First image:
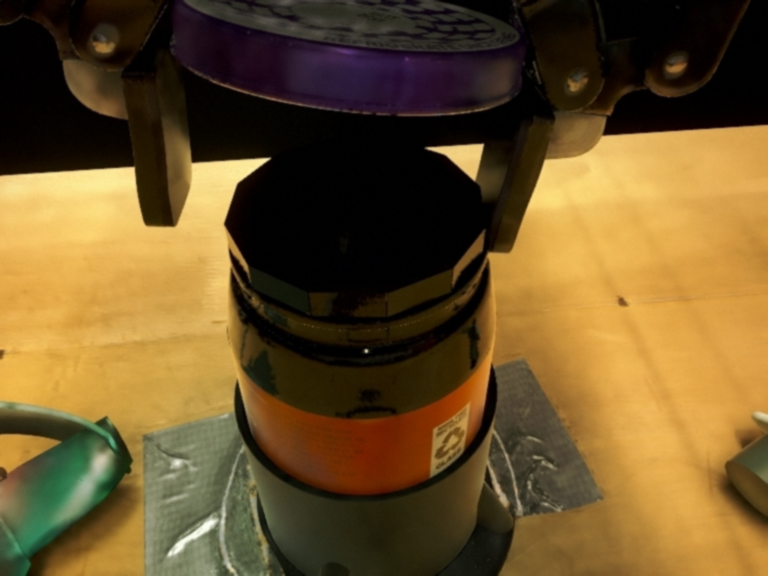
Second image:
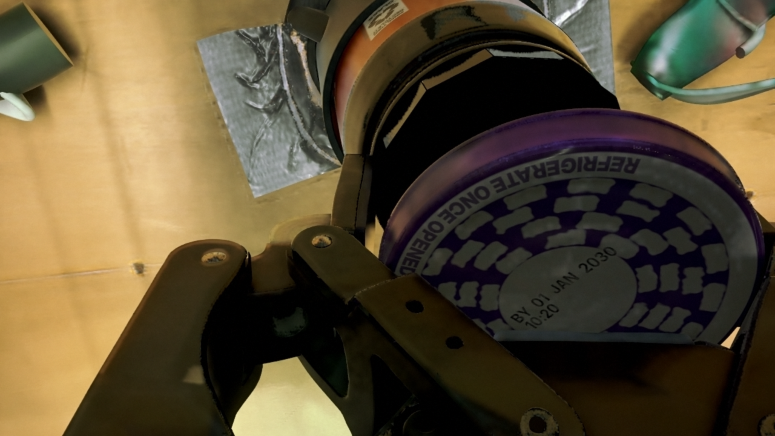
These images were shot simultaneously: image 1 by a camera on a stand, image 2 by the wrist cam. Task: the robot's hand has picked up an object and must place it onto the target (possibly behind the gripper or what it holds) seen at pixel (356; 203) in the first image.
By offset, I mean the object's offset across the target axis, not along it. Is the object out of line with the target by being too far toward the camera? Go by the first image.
No
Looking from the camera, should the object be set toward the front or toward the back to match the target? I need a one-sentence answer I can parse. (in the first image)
It should be set toward the front.
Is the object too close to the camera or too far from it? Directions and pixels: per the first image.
Too far
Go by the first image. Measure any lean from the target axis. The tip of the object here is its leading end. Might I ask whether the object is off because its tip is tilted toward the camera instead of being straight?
Yes
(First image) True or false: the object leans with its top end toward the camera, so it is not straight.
False
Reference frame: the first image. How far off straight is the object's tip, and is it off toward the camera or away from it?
11°, toward the camera
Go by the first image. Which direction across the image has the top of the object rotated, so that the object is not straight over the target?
Right
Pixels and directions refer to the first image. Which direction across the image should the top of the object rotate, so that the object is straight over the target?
Left
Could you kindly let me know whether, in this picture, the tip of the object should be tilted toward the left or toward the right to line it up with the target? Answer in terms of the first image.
The tip should be tilted toward the right.
